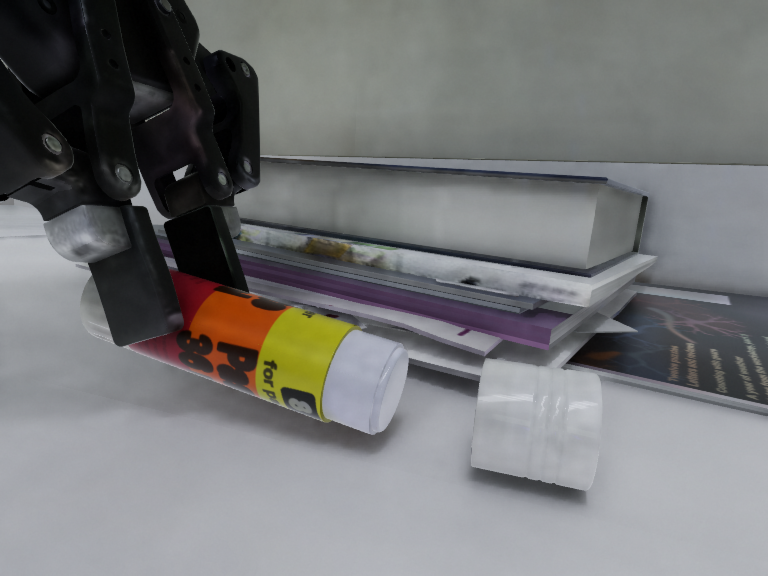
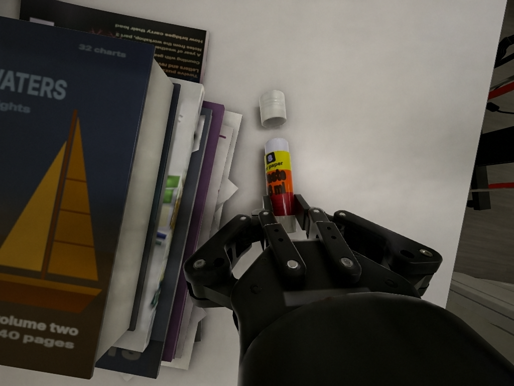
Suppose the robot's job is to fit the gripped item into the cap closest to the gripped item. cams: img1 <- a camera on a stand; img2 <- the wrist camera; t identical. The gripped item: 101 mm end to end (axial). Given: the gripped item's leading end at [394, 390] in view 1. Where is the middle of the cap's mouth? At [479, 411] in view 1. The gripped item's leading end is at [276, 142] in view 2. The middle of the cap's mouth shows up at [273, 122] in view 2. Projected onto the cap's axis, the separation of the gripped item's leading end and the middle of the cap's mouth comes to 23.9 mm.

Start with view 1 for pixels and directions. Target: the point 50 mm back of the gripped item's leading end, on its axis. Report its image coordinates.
[245, 340]

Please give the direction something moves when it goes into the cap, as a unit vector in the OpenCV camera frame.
[0.96, 0.11, -0.27]

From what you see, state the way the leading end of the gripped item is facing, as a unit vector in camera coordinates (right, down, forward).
[0.92, 0.26, -0.28]

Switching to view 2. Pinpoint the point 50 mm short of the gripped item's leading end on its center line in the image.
[279, 185]

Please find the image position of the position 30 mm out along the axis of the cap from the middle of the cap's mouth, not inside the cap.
[276, 148]

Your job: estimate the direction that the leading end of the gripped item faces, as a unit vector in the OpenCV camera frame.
[-0.06, -0.99, 0.13]

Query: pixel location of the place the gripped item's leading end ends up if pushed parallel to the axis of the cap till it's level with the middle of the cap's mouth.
[274, 122]

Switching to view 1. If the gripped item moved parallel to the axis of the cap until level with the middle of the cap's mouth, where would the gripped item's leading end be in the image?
[479, 405]

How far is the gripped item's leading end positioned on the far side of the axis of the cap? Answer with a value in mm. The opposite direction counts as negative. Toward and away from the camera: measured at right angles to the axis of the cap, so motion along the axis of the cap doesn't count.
-0.8
